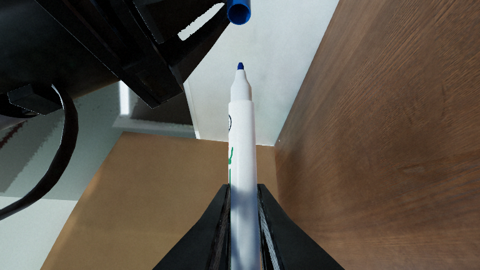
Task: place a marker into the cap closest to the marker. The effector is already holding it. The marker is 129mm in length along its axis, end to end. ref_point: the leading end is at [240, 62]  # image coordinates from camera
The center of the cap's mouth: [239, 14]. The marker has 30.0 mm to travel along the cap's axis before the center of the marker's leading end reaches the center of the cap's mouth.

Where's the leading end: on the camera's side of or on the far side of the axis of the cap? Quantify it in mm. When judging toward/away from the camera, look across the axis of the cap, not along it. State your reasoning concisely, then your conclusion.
Leading end at [240, 62], cap at [239, 14]
Gap along the axis ≈ 30.0 mm
Pushed straight in, it lands at [240, 24]
Its miss has a component of 10.3 px away from the camera
Scale that way ≈ 1.4 px/mm
Offset = 10.3 / 1.4 = 7.4 mm
Answer: 7.4 mm to the far side
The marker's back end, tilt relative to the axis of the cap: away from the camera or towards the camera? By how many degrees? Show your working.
If it were straight, the marker would be seen about 51° from end-on
It's seen about 57° from end-on
Its back end leans 57 - 51 = 6° away from the camera, so its leading end points towards the camera
Answer: 6° away
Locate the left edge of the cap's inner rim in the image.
[228, 14]
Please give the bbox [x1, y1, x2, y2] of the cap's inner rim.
[228, 3, 249, 23]
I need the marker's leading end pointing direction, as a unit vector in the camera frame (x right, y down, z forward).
[-0.02, -0.98, 0.18]
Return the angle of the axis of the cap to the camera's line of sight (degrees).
39
